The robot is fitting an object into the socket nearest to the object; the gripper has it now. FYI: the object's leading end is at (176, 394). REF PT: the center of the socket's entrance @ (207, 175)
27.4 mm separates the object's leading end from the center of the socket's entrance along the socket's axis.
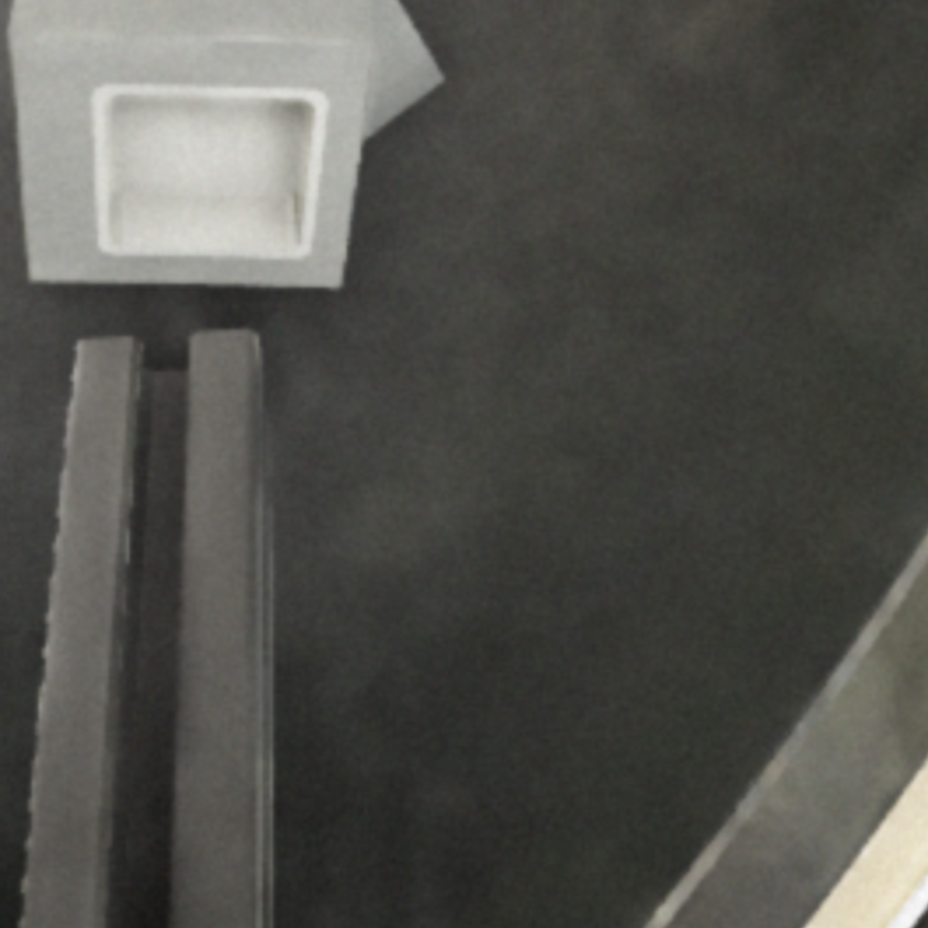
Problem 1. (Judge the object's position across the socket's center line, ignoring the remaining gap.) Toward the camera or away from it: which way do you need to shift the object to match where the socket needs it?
Toward

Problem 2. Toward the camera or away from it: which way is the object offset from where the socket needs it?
Away

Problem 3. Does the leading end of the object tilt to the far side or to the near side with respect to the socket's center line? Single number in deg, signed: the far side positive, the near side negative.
0

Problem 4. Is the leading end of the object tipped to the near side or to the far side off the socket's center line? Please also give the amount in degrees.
0°

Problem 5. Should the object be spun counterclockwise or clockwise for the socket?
Clockwise

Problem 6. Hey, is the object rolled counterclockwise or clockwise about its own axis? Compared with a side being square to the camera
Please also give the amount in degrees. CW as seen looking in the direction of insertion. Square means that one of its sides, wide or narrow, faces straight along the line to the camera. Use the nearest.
9° counterclockwise

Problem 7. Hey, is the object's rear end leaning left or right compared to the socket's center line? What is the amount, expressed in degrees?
1° left
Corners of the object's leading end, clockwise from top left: (73, 340), (257, 327), (271, 444), (104, 453)
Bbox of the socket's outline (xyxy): [104, 94, 316, 250]
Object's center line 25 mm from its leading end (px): (170, 538)
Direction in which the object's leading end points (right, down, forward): [0.03, -0.82, 0.57]
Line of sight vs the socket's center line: 40°
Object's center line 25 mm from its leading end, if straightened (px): (173, 539)
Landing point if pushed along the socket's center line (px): (179, 260)
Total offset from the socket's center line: 0.018 m
